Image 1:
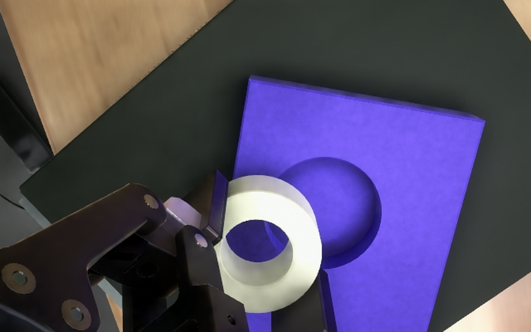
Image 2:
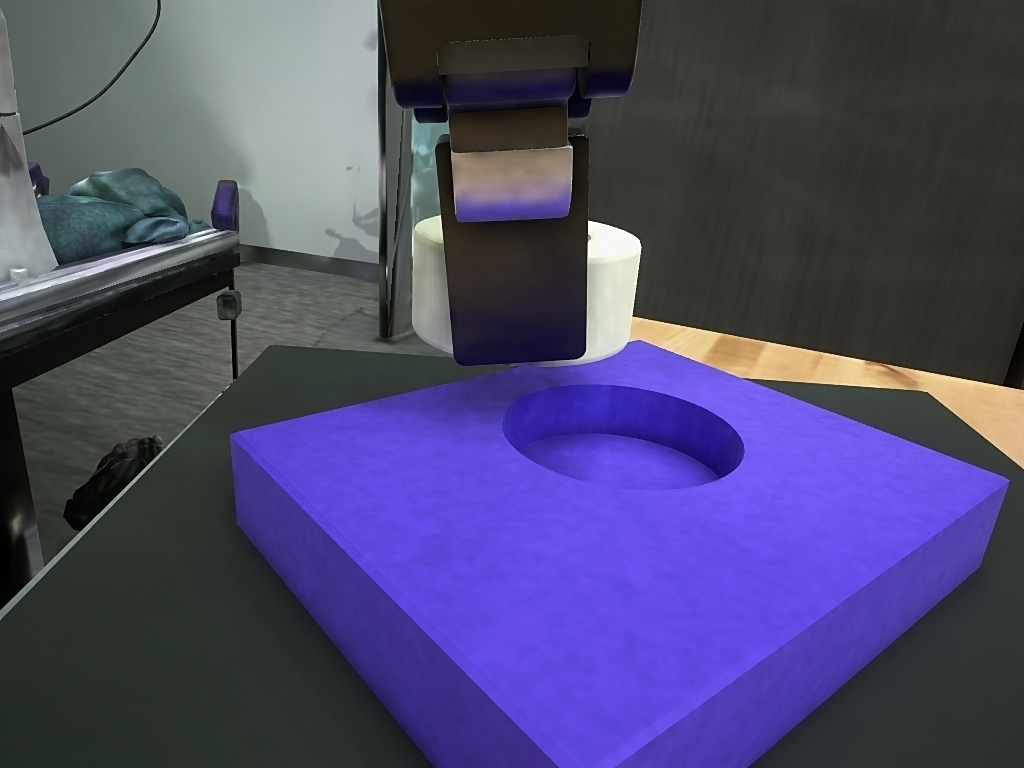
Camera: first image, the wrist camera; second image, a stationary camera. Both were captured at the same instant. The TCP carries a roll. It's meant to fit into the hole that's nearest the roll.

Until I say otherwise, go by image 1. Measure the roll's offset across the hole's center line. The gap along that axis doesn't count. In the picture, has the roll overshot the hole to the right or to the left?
It has overshot to the left.
